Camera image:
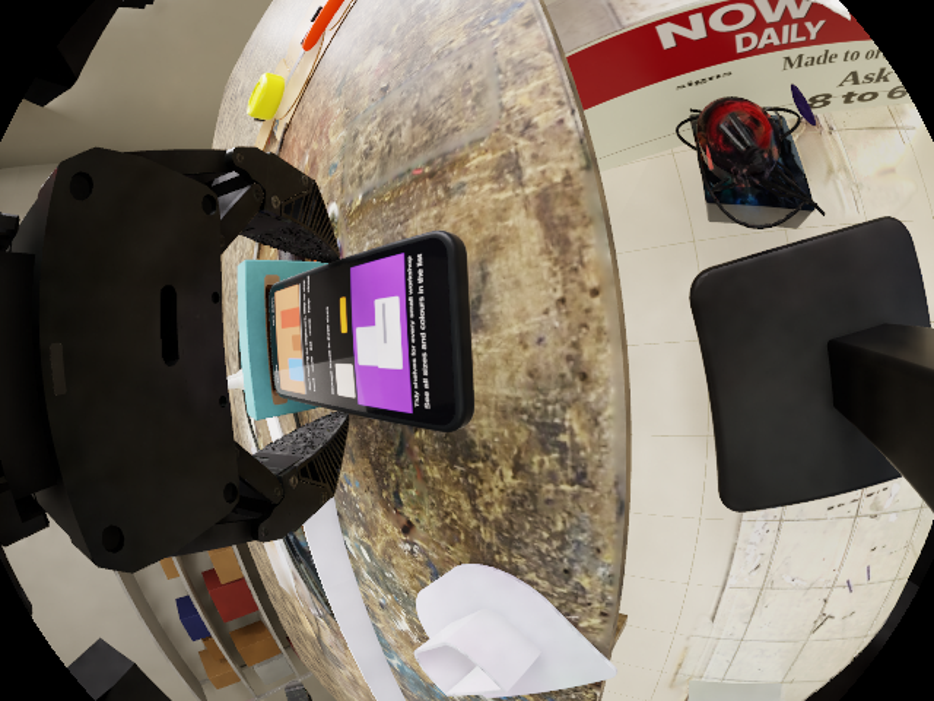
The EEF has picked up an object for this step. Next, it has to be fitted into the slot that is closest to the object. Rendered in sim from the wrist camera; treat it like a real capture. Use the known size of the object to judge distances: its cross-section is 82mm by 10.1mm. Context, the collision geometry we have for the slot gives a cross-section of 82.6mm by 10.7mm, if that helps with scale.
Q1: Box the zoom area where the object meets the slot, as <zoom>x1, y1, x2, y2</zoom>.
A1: <zoom>180, 240, 450, 510</zoom>
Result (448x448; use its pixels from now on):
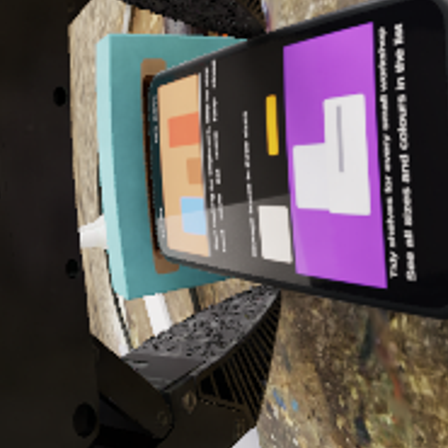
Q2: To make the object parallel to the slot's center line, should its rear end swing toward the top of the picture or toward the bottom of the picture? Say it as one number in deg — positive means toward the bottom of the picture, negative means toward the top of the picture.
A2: 1
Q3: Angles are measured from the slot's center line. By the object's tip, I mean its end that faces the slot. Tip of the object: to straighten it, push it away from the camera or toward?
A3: Away
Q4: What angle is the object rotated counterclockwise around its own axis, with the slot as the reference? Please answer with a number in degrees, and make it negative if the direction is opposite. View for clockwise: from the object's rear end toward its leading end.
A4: -1
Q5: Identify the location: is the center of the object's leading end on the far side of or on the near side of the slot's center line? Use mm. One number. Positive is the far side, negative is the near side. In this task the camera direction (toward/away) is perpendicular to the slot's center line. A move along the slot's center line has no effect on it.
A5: 0.1
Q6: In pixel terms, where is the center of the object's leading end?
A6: [159, 167]
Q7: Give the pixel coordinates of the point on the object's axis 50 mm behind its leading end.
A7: [212, 164]
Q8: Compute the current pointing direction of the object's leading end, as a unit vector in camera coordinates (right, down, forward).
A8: [-0.82, 0.00, 0.57]
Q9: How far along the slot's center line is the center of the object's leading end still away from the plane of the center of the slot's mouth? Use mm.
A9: Unclear at this size: roughly 0 to 7 mm. A closer look would settle it.
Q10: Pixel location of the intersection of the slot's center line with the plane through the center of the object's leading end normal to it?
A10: [159, 166]
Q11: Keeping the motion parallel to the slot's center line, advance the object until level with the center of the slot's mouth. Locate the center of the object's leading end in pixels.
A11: [157, 167]
